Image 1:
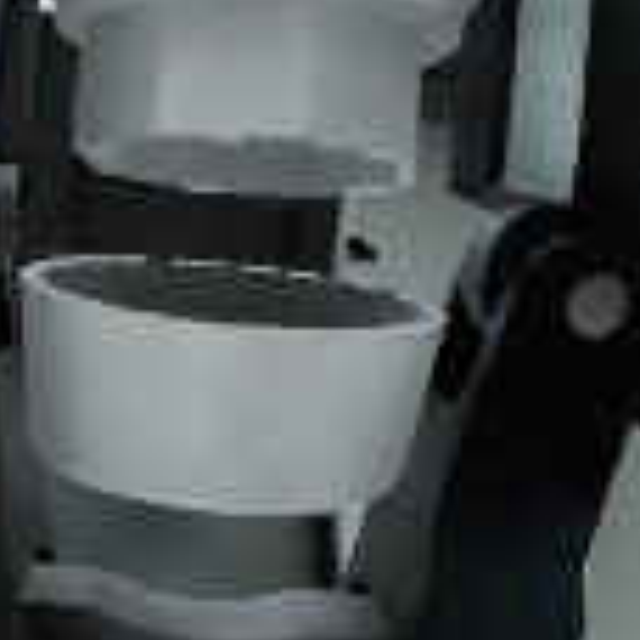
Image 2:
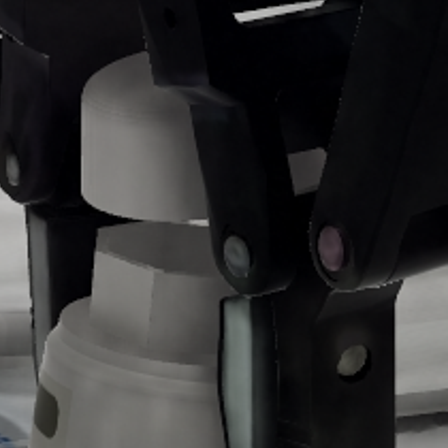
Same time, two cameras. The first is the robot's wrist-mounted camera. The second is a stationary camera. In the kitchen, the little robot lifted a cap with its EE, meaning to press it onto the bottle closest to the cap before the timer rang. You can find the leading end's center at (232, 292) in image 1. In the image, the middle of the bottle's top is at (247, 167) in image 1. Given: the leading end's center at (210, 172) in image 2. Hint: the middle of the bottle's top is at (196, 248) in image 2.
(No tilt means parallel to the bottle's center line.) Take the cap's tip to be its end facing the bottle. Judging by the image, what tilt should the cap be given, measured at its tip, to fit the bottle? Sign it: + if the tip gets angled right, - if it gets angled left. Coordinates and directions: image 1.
-2°
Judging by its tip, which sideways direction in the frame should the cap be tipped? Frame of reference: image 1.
Left
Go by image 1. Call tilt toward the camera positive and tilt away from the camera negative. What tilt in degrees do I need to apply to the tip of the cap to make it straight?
-13°
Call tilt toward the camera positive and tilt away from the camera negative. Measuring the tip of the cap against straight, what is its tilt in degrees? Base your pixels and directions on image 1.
+13°
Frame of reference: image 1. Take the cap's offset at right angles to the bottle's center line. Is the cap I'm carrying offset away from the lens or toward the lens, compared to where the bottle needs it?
It's offset toward the lens.
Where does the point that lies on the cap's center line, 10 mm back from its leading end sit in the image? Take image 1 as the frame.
(219, 419)
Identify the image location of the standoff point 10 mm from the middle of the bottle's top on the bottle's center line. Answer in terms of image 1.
(239, 294)
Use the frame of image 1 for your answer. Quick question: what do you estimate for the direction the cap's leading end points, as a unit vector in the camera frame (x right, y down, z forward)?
[0.10, -1.00, 0.00]
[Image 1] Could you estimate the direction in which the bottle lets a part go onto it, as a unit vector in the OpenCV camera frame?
[0.06, -0.97, 0.23]
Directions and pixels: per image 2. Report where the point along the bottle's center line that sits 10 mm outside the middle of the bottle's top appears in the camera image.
(204, 174)
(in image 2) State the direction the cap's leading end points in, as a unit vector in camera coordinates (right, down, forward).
[0.16, 0.93, 0.33]
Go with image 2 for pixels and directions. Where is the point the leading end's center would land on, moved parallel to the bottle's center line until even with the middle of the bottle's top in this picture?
(203, 245)
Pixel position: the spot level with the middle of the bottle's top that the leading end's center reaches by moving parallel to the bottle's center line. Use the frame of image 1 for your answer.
(240, 163)
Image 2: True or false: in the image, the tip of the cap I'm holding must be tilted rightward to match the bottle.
False
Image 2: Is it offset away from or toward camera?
Away
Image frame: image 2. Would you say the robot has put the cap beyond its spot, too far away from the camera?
Yes
